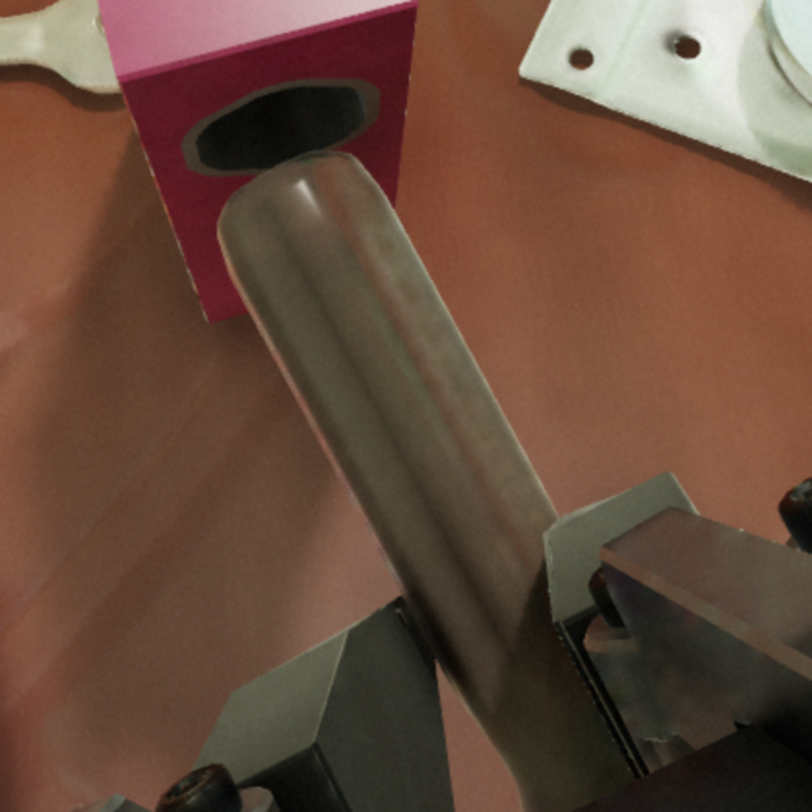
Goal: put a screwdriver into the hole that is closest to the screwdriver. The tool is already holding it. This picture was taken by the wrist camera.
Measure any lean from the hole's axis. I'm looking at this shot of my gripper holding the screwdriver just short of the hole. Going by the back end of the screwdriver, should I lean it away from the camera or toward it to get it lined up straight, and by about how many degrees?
Toward the camera, 15.2°
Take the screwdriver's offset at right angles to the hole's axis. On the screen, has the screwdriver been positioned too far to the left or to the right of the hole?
It has been positioned too far to the left.
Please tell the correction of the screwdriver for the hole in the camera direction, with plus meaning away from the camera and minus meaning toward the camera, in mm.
+2.9 mm
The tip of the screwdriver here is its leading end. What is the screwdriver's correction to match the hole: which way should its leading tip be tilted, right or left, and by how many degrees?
Right, 11.9 degrees
